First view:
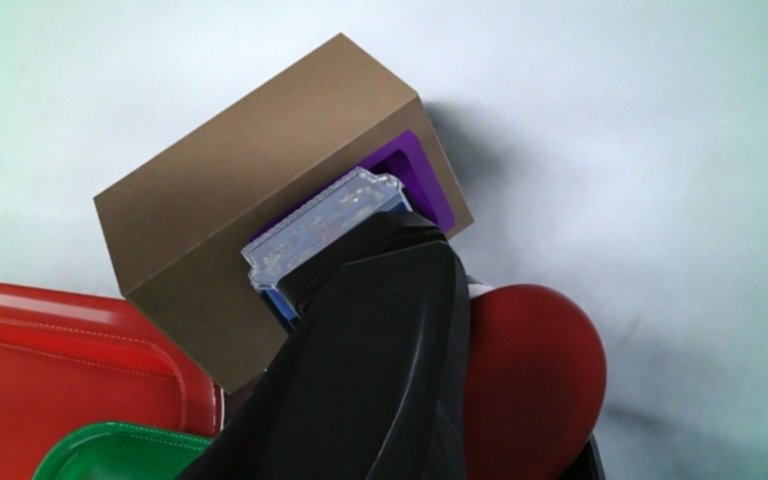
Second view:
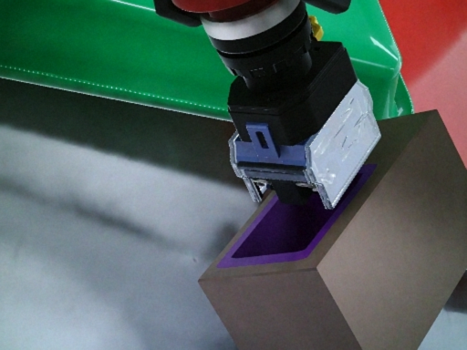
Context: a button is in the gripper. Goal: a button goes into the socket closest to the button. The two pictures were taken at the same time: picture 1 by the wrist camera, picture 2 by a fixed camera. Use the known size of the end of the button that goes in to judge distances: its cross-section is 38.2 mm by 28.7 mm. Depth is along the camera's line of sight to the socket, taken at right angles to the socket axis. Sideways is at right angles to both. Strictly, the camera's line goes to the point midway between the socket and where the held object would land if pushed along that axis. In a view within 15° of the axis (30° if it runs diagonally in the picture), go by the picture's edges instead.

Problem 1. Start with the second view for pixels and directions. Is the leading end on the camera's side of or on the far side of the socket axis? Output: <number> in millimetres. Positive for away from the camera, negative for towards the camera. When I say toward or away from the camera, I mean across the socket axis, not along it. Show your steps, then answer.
The second view: leading end at [317, 169], socket at [297, 215]
The first view: leading end at [330, 253], socket at [359, 231]
Let g be the gap along the axis, d the offset away from the second view's camera, and s the offset to the right in the second view
s ≈ 11.9 mm
In the second view it looks 9.0 mm out along the axis: 0.92 g + 0.4 d - 0.01 s = 9.0
In the first view it looks -8.5 mm across the axis (right is positive): -0.79 d - 0.62 s = -8.5
Solving: g = 9.3 mm, d = 1.4 mm
=> 1.4

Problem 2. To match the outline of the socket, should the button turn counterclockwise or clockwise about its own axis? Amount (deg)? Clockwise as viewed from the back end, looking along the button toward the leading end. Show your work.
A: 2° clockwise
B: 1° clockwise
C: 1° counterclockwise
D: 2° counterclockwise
Across its leading end, its midline runs from [279, 166] to [358, 172]
Matched to the socket, that would run from [278, 167] to [359, 170]
So it's rolled about 2° clockwise
=> D

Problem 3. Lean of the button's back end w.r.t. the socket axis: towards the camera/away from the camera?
Towards

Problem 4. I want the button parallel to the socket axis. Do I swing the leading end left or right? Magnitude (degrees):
Right, 5°

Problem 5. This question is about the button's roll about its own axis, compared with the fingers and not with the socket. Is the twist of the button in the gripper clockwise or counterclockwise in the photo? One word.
clockwise

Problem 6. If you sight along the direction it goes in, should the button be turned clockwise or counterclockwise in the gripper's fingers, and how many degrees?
Counterclockwise, 7 degrees

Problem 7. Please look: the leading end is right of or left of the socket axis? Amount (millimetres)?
Right, 11.9 mm

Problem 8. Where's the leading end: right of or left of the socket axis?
Right
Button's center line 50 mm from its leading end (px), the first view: [435, 346]
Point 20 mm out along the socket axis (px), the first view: [394, 275]
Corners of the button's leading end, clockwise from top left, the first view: [239, 250], [359, 165], [410, 255], [302, 337]
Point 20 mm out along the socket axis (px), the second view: [267, 160]
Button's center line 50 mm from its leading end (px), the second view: [260, 31]
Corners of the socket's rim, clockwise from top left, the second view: [291, 183], [366, 171], [305, 250], [228, 259]
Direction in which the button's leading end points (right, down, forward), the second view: [0.35, 0.75, 0.55]
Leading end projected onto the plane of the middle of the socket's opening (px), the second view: [331, 194]
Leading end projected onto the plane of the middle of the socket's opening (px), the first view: [315, 232]
